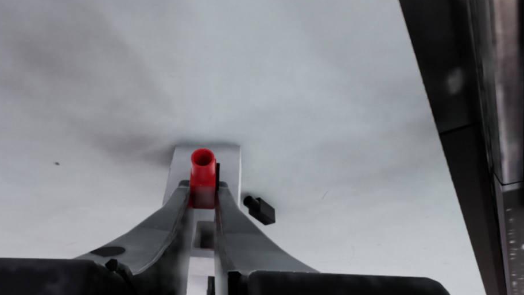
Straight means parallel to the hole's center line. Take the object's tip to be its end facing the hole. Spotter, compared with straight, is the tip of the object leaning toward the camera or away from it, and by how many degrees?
Away from the camera, 5°

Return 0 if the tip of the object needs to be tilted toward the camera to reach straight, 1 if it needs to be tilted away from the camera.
0

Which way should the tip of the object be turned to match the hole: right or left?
Right

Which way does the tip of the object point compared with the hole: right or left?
Left

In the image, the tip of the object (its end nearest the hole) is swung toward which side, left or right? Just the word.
left

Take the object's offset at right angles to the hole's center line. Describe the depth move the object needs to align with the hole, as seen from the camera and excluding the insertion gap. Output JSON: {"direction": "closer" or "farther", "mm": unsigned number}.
{"direction": "closer", "mm": 7.4}

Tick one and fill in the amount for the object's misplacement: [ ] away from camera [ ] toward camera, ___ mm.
Away from camera, 7.4 mm

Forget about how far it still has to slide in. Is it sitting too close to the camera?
No

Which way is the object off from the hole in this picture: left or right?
right

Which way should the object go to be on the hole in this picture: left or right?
left

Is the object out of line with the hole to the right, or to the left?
right
